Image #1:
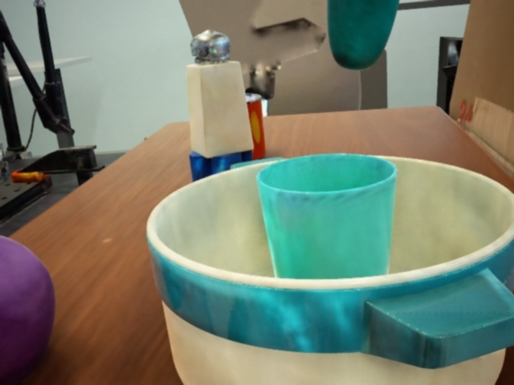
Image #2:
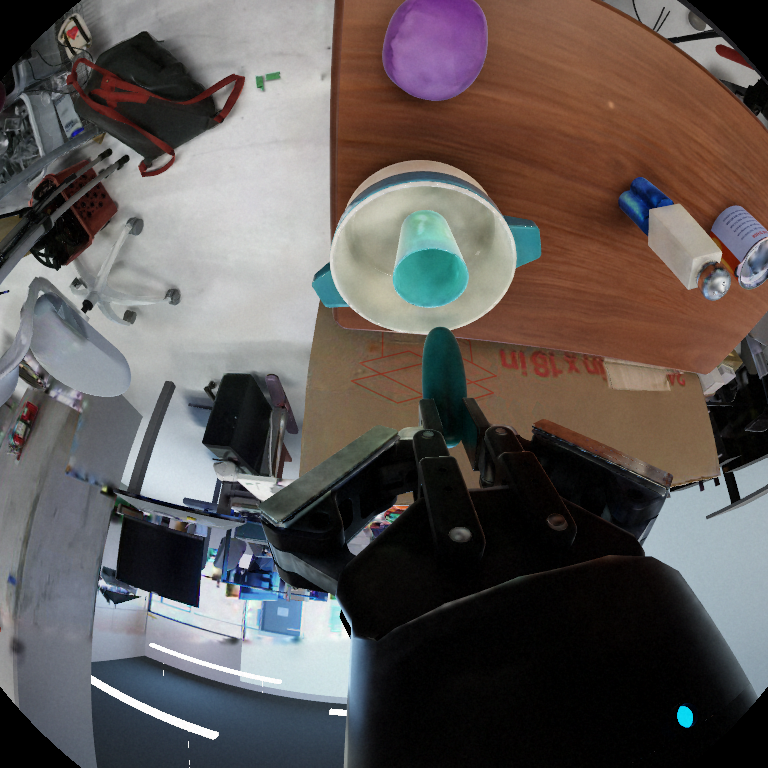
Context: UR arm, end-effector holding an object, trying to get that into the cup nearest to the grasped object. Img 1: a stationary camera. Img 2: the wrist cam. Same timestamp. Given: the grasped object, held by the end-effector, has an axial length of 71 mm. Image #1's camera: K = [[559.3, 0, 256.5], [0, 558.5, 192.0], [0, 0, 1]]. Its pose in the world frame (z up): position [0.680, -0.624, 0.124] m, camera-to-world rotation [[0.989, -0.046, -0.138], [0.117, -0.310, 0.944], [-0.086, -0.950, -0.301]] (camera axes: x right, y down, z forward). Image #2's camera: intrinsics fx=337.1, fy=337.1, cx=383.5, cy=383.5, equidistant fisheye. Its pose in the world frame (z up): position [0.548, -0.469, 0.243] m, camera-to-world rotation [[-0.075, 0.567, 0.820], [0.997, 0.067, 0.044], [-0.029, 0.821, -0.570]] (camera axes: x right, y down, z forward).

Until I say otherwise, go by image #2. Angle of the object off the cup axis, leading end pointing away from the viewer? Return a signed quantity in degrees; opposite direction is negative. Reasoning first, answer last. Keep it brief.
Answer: If it were straight, the object would be seen about 46° from end-on
It's seen about 56° from end-on
Its rear end leans 56 - 46 = 10° away from the viewer, so its leading end points toward the viewer
=> -10
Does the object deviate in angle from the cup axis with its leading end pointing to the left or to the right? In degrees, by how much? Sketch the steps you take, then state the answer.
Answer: Leading end at x=439, y=329
50 mm back along its center line: x=445, y=409
If it were straight, that would be at x=446, y=401
The difference has a component of 2.0 px to the left
At about 1.94 px/mm, that's 2.0 / 1.94 = 1.0 mm
Its rear end leans asin(1.0 / 50) = 1° that way, so its leading end points to the right
=> right, 1°
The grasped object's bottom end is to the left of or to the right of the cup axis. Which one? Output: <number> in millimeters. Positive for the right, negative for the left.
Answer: +1.9
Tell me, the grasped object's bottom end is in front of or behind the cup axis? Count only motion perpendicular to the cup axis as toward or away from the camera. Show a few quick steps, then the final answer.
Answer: Image #2: leading end at x=439, y=329, cup at x=430, y=279
Image #1: leading end at x=353, y=70, cup at x=325, y=171
Let g be the gap along the axis, d the offset away from image #2's camera, and s the offset to the right in image #2
s ≈ 1.9 mm
In image #2 it looks 30.0 mm out along the axis: 0.61 g + 0.79 d - 0.01 s = 30.0
In image #1 it looks 33.5 mm out along the axis: 0.96 g + 0.07 d + 0.26 s = 33.5
Solving: g = 33.5 mm, d = 12.1 mm
=> behind
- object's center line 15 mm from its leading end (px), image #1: x=359, y=23
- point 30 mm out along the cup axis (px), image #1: x=321, y=84
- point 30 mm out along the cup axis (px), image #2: x=434, y=311
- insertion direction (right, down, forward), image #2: [0.03, -0.82, 0.57]
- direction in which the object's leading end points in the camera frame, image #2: [0.02, -0.91, 0.42]
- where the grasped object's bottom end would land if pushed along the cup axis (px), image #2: x=435, y=293
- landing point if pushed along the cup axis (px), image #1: x=356, y=165
